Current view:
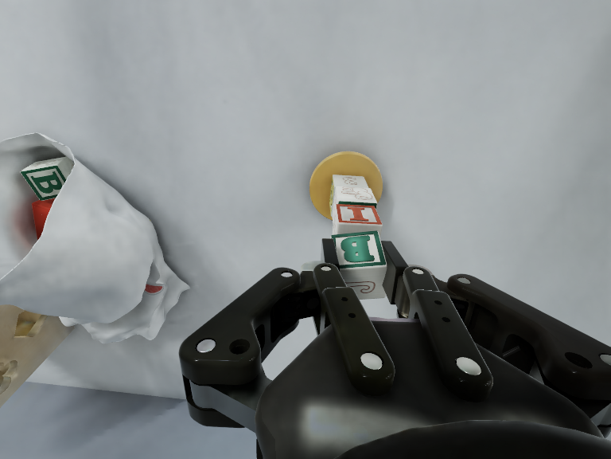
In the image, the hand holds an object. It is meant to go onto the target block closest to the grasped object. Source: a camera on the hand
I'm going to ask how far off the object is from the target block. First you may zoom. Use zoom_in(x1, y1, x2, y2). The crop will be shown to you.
zoom_in(310, 200, 410, 300)
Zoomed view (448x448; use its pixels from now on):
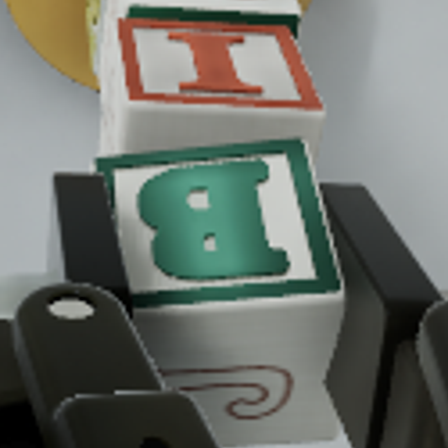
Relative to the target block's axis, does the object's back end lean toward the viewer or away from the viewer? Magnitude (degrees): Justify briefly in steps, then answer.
Leading end at (201, 220)
30 mm back along its center line: (225, 381)
If it were straight, that would be at (230, 353)
The difference has a component of 29.2 px away from the viewer
At about 5.94 px/mm, that's 29.2 / 5.94 = 4.9 mm
Its back end leans asin(4.9 / 30) = 9° that way, so its leading end points toward the viewer
Final answer: away, 9°
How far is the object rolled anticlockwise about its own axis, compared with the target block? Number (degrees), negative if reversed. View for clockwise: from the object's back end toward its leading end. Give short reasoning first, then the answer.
Across its leading end, its midline runs from (99, 229) to (304, 211)
Matched to the target block, that would run from (99, 215) to (302, 225)
So it's rolled about 11° anticlockwise
Final answer: 11
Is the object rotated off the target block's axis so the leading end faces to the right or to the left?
right
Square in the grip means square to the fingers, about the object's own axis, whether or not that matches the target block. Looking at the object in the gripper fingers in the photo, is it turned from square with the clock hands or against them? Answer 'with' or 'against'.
against
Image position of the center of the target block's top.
(213, 193)
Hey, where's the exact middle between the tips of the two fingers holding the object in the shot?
(198, 246)
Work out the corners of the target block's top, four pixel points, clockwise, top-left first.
(124, 100), (330, 111), (295, 278), (105, 268)
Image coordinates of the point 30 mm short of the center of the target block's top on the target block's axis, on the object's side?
(243, 317)
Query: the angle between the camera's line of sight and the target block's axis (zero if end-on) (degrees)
34°
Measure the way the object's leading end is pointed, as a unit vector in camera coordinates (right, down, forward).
[0.03, -0.64, 0.77]
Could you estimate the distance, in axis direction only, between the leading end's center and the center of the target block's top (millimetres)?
6.8 mm
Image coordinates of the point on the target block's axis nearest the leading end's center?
(219, 218)
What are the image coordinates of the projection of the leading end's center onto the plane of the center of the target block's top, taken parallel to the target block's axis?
(195, 195)
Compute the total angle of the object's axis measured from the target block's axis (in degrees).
10°
